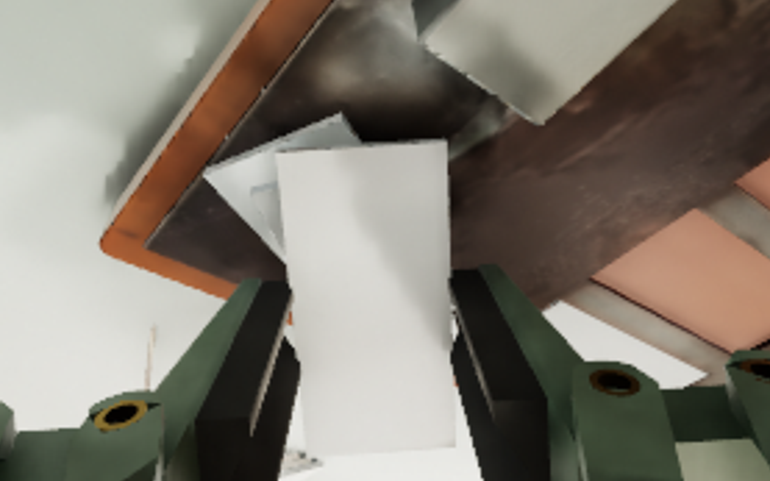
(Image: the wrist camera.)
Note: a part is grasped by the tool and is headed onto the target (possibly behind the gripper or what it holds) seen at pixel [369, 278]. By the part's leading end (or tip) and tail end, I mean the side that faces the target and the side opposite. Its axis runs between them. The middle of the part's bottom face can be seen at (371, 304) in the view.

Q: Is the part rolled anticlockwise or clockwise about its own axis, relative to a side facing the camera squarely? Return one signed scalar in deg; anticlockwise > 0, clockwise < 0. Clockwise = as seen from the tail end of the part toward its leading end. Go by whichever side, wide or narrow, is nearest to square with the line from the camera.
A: +2
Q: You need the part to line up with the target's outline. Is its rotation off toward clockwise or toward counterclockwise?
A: It's off toward clockwise.
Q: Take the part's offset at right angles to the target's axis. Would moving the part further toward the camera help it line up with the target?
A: No
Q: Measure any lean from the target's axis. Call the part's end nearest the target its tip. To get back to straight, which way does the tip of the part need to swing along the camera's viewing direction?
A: Toward the camera
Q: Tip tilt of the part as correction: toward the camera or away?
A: As correction, the tip should be tilted 23° toward the camera.
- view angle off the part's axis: 33°
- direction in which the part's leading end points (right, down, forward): [-0.03, -0.22, 0.97]
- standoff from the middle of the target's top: 15.9 mm
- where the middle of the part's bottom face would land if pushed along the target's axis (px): (370, 247)
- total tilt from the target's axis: 23°
